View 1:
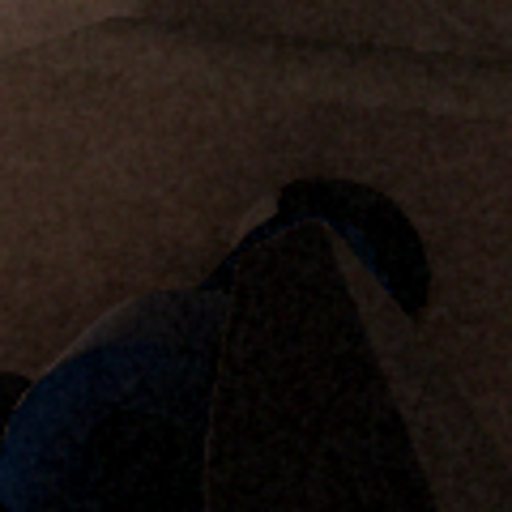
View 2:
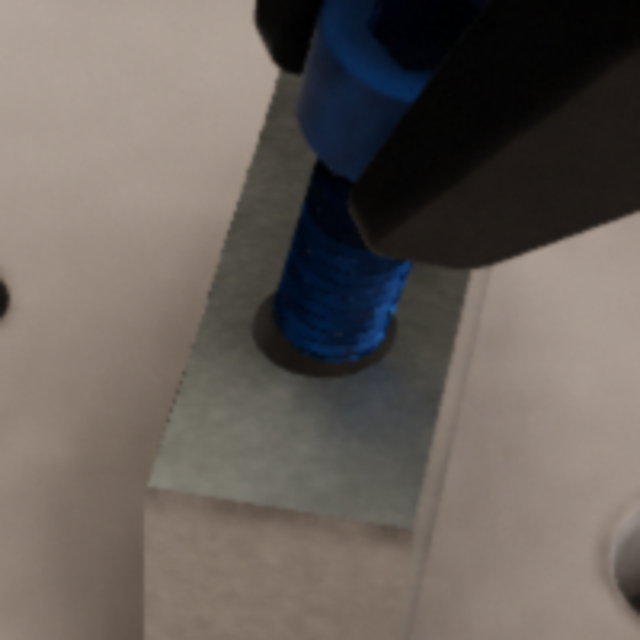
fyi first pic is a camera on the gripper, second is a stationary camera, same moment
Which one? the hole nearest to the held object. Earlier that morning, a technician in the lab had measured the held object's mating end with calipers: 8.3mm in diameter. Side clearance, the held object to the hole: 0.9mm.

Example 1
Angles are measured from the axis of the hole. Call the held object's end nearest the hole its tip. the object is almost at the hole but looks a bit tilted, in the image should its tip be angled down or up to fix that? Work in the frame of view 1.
its tip should be angled down.
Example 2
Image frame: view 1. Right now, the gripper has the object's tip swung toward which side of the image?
Right
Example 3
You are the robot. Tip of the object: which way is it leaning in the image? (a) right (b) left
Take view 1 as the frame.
a
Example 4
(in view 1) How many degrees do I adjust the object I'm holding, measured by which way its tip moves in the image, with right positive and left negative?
-7.2°
